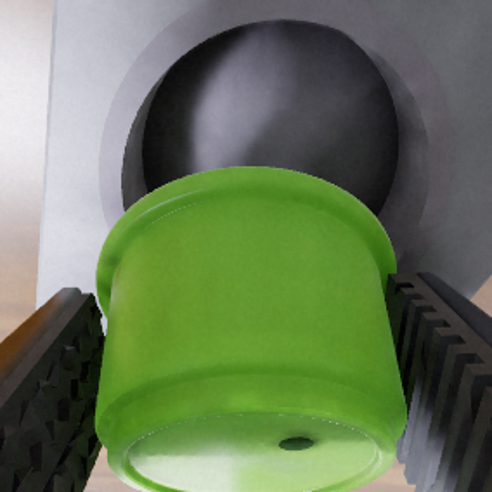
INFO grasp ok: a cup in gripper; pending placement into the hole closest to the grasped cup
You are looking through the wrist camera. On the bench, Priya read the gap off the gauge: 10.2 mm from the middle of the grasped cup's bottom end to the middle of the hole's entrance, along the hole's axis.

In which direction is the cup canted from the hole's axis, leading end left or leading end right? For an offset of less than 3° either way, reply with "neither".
neither

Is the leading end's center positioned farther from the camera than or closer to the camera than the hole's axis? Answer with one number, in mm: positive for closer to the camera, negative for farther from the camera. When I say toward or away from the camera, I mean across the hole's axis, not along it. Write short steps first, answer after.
Leading end at [245, 295], hole at [272, 208]
Gap along the axis ≈ 10.2 mm
Pushed straight in, it lands at [245, 266]
Its miss has a component of 55.7 px farther from the camera
Scale that way ≈ 5.0 px/mm
Offset = 55.7 / 5.0 = 11.1 mm
So: -11.1

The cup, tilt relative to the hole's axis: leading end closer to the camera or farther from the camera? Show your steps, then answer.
If it were straight, the cup would be seen about 33° from end-on
It's seen about 48° from end-on
Its rear end leans 48 - 33 = 15° farther from the camera, so its leading end points closer to the camera
So: closer

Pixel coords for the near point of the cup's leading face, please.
[234, 163]

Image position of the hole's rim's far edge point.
[275, 327]

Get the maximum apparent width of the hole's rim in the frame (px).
316

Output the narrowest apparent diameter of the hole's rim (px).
299

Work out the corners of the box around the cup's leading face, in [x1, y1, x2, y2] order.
[97, 163, 393, 370]

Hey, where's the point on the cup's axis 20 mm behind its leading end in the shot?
[248, 396]

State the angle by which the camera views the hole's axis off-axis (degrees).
23

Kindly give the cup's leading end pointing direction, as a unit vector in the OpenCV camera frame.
[-0.01, -0.82, 0.57]

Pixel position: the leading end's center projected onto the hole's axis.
[275, 234]
